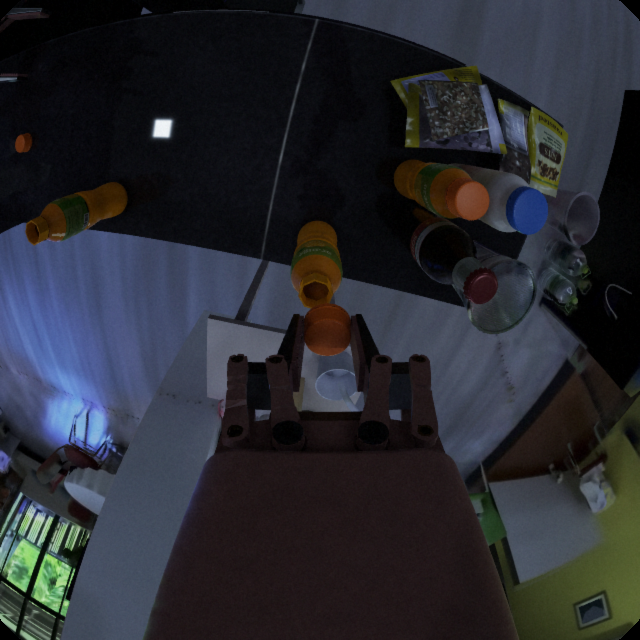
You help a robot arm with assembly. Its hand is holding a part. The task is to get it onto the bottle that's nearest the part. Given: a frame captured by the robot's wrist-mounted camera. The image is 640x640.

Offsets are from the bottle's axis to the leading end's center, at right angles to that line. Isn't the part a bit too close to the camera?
No

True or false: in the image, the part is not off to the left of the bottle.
True

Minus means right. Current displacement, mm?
-8.3 mm
